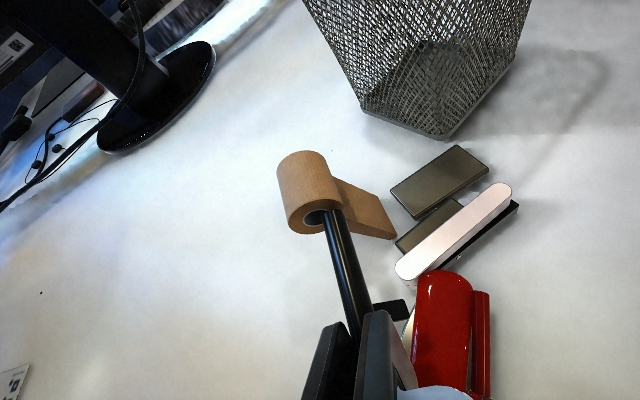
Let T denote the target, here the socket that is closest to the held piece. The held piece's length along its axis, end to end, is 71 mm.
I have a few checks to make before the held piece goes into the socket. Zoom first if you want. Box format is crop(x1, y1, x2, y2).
crop(220, 160, 380, 320)
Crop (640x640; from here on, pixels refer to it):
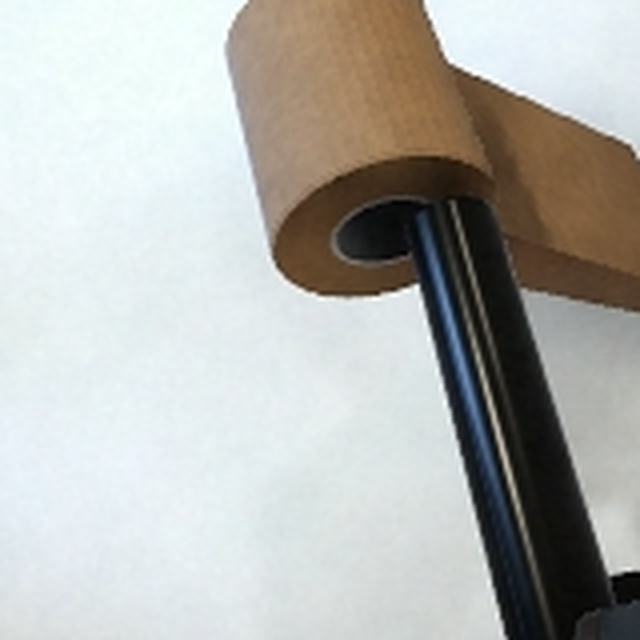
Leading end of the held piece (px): (449, 218)
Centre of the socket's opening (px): (388, 232)
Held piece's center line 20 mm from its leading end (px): (503, 414)
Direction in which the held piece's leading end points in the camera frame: [-0.21, -0.81, 0.55]
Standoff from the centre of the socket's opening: 0.30 cm
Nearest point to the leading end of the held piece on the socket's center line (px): (396, 256)
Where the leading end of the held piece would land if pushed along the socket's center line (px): (440, 193)
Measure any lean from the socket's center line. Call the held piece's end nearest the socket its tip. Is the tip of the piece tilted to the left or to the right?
The tip is tilted to the right.
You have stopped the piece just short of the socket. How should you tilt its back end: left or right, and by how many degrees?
Right, 3.8°
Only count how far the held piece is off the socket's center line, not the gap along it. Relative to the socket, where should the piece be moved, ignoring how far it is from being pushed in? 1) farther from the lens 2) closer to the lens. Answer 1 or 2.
1
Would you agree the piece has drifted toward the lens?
Yes
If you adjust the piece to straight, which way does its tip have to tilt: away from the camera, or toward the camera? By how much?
Away from the camera, 3.6 degrees
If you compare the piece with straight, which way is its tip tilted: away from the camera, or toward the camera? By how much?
Toward the camera, 3.6 degrees
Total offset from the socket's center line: 0.70 cm
